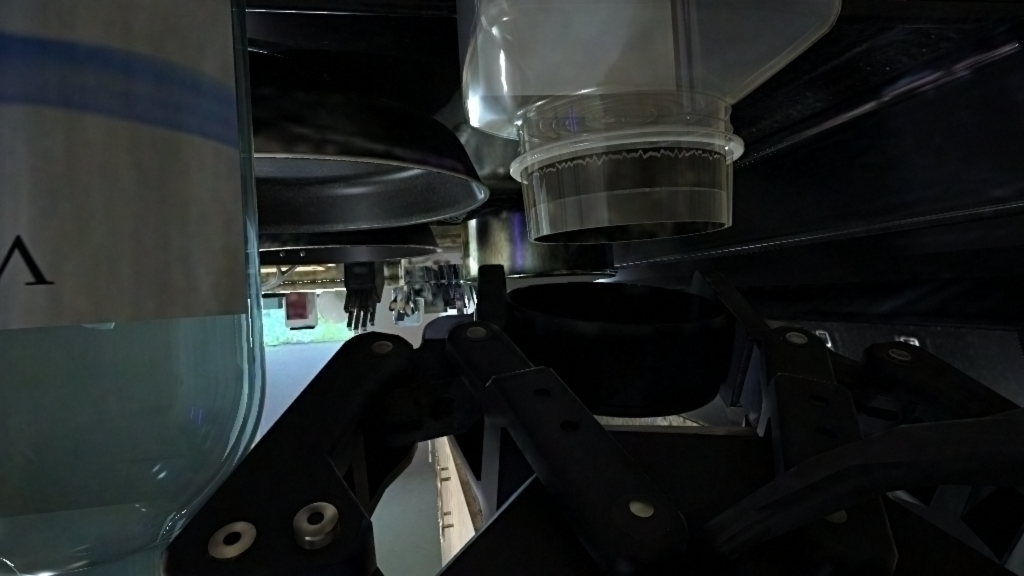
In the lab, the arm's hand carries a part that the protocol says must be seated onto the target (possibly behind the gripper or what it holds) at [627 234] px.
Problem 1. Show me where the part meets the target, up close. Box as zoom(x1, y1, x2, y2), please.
zoom(400, 30, 890, 520)
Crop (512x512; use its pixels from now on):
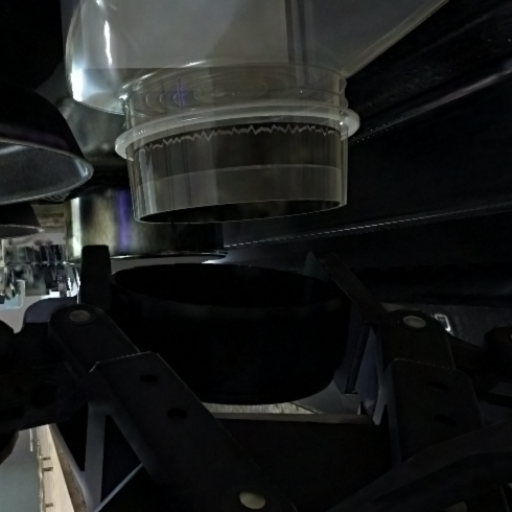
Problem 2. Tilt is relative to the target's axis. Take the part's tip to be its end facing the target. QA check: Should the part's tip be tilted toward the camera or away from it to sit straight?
The tip should be tilted 10° away from the camera.
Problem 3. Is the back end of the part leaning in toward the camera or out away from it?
away
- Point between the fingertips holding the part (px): (203, 272)
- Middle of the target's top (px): (237, 213)
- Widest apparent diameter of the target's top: 213 px
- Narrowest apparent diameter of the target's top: 19 px
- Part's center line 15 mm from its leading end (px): (217, 342)
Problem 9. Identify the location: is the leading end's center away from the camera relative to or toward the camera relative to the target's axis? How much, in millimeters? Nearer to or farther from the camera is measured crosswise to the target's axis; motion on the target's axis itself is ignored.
Unclear from this view: somewhere between 4.0 mm toward and 8.0 mm away. I'd look again from closer, or from another side.
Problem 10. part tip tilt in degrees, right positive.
7
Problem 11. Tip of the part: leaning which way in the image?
Right
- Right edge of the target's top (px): (346, 204)
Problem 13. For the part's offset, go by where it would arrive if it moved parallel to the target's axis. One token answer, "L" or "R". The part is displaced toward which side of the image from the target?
L
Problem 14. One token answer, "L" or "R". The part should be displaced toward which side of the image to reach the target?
R
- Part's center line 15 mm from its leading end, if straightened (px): (225, 344)
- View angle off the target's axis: 85°
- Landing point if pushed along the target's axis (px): (217, 215)
